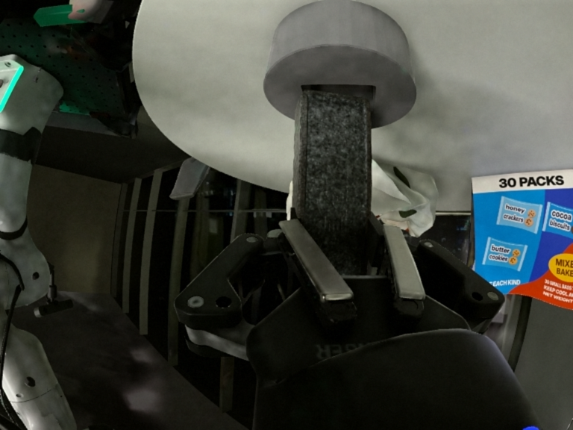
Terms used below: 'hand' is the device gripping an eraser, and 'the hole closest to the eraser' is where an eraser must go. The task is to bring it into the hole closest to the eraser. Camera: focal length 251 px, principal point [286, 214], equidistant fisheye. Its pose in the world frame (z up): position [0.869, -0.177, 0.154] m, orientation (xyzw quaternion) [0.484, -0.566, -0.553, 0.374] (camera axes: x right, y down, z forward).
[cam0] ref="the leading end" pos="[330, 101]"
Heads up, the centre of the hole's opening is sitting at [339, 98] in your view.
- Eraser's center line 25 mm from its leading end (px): [331, 133]
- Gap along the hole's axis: 3.7 mm
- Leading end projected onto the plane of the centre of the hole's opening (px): [331, 97]
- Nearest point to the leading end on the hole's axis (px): [339, 102]
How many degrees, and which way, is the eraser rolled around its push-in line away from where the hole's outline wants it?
21° clockwise.
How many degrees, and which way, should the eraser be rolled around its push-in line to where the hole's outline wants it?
21° counterclockwise.
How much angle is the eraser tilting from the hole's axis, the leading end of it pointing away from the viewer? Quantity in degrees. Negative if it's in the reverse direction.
-8
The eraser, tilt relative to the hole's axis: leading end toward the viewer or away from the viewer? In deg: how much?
Toward, 8 deg
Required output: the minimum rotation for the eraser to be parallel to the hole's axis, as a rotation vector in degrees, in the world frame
[-2, 8, 0]
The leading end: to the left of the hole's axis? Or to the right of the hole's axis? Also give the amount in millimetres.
Left, 6.2 mm
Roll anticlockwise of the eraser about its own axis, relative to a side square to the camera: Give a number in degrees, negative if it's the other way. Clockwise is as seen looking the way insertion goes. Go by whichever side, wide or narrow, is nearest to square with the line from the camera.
-16
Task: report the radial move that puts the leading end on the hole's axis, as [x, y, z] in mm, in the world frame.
[-0.8, -6.1, 0.0]
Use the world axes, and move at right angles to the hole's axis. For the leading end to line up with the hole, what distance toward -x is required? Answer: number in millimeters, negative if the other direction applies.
0.8
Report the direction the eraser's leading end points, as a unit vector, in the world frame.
[0.14, 0.04, -0.99]
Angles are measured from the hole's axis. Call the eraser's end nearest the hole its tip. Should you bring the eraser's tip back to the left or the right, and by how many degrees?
The right, 3°
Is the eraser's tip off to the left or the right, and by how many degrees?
The left, 3°
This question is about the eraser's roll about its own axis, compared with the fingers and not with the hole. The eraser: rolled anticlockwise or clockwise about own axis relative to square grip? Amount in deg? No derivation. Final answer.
Clockwise, 6 deg
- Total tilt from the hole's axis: 9 deg
